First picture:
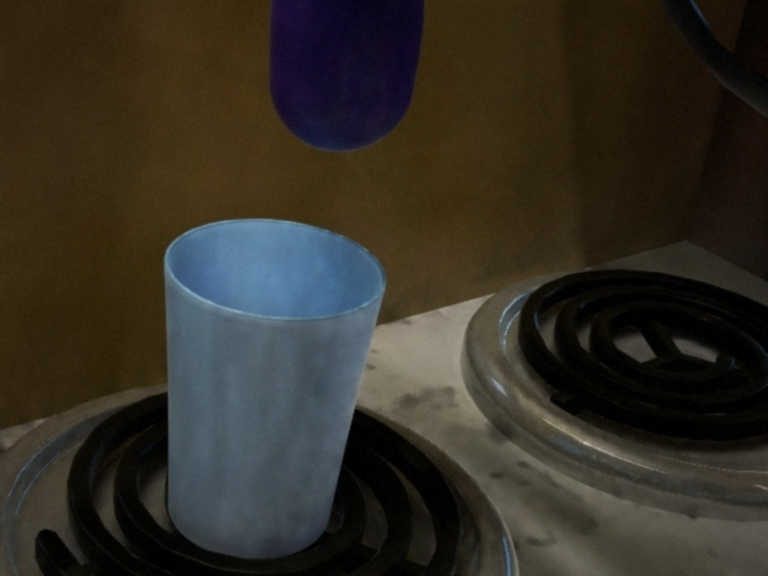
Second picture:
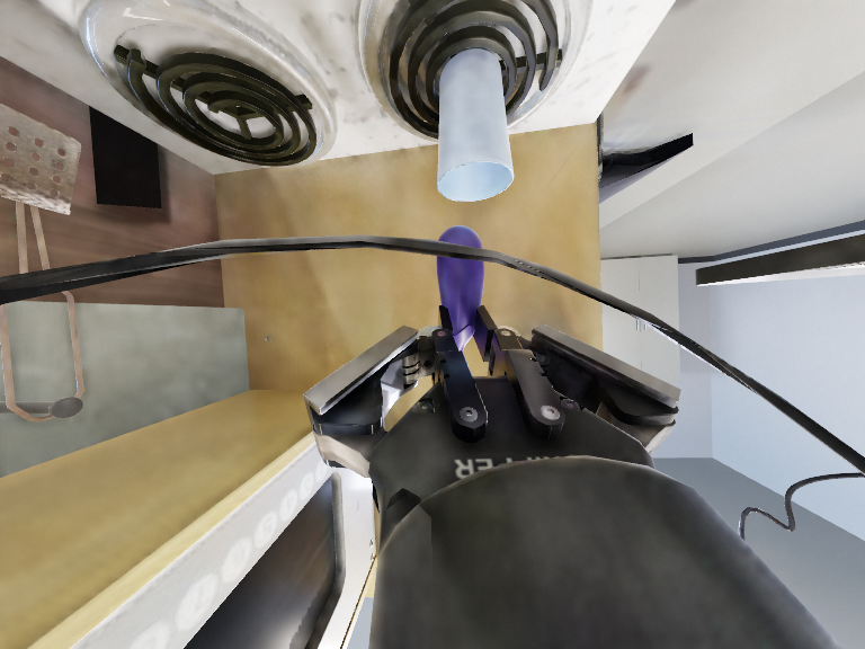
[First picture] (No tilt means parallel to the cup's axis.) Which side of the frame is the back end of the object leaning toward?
Left
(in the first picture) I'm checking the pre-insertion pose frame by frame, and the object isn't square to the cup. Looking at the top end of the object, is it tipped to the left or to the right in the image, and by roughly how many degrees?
To the left, about 4°
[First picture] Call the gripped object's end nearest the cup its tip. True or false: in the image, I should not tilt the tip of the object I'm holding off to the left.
False
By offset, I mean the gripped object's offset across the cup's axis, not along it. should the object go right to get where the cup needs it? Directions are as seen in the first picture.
no
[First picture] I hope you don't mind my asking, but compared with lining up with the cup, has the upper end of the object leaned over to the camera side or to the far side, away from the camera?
Far side
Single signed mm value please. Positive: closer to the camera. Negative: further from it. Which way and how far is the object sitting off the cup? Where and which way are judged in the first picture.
-7.1
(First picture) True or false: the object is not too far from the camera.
False
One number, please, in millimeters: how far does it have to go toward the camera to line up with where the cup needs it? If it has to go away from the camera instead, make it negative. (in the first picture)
+7.1 mm
